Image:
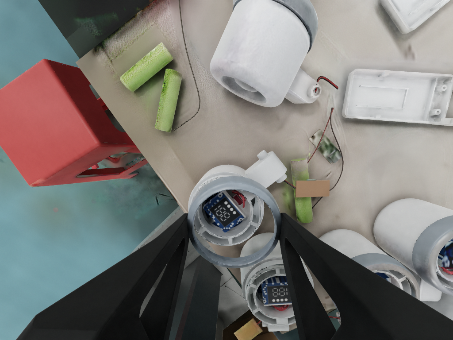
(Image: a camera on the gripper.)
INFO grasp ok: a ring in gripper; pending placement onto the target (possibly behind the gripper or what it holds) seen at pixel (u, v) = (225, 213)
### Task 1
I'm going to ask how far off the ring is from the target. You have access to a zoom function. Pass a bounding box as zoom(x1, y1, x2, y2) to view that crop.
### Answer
zoom(110, 120, 300, 310)
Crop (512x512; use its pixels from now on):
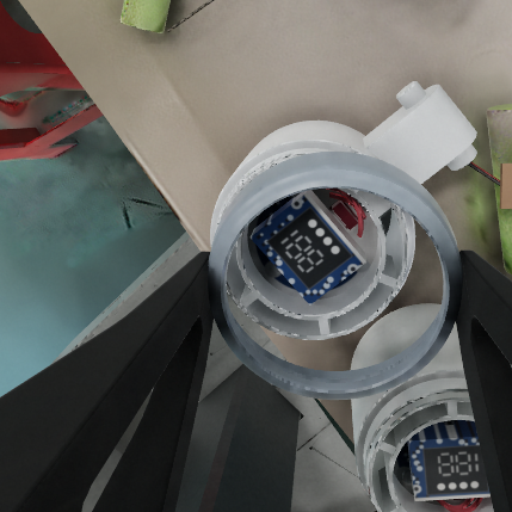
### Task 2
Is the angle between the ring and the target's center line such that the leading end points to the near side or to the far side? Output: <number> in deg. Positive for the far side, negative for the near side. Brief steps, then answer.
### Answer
If it were straight, the ring would be seen about 25° from end-on
It's seen about 28° from end-on
Its rear end leans 28 - 25 = 3° to the far side, so its leading end points to the near side
Answer: -3
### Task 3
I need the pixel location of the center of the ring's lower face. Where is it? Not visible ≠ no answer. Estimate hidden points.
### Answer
[333, 269]
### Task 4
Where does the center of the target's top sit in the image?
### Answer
[310, 252]
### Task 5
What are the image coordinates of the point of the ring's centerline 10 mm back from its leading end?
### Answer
[334, 290]
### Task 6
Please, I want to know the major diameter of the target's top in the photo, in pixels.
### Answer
195
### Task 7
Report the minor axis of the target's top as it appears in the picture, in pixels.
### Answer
183
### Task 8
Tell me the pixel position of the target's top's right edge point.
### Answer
[408, 258]
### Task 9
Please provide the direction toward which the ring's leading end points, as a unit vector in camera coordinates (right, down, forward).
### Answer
[0.03, -0.21, 0.98]
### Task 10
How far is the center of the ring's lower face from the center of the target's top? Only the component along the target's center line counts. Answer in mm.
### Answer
9.6 mm
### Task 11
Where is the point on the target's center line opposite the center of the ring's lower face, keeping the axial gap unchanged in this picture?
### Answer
[308, 267]
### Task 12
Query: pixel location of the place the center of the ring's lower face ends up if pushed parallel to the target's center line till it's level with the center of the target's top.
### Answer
[333, 253]
